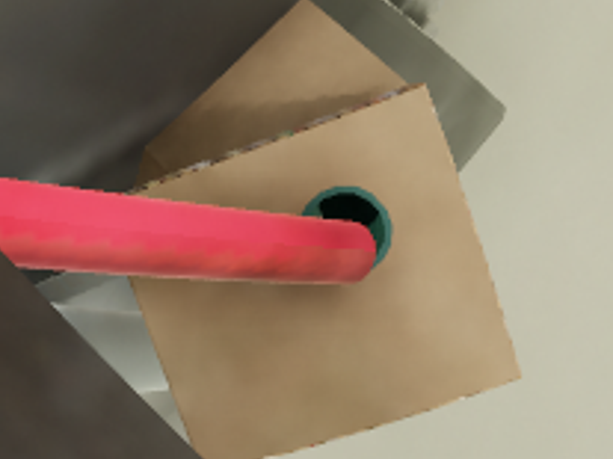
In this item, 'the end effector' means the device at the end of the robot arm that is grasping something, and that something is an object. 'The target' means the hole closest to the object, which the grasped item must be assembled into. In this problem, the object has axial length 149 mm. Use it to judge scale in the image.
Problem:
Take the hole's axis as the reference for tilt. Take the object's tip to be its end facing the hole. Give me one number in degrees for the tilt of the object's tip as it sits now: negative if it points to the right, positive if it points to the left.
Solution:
-32.7°
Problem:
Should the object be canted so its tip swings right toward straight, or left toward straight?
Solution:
Left
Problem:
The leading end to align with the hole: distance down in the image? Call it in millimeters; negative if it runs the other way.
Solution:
-2.6
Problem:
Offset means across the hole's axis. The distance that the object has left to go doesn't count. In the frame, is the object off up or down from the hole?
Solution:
down
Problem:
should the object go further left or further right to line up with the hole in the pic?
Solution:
further left
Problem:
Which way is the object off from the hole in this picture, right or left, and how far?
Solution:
Right, 0.7 mm
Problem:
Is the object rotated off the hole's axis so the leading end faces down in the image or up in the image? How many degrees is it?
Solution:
down, 10.6°
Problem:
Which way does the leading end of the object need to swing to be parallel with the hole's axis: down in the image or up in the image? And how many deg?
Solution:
up, 10.6°
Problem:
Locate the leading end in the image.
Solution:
[348, 253]
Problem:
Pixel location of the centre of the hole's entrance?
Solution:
[345, 232]
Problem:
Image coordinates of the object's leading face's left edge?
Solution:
[322, 253]
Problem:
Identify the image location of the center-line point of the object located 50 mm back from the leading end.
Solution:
[103, 231]
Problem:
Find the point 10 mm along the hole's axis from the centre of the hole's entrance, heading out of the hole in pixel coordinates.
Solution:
[343, 243]
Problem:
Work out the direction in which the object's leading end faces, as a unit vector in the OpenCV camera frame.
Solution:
[0.74, 0.18, 0.65]
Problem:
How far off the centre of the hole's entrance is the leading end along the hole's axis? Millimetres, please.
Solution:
Hard to tell from nearly end-on: roughly 2 to 17 mm. A side view would help.
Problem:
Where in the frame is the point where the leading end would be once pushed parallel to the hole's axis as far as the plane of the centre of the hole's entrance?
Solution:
[349, 248]
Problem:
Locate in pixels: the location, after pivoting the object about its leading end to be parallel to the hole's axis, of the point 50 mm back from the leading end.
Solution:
[337, 344]
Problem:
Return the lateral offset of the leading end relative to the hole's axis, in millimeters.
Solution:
2.7 mm
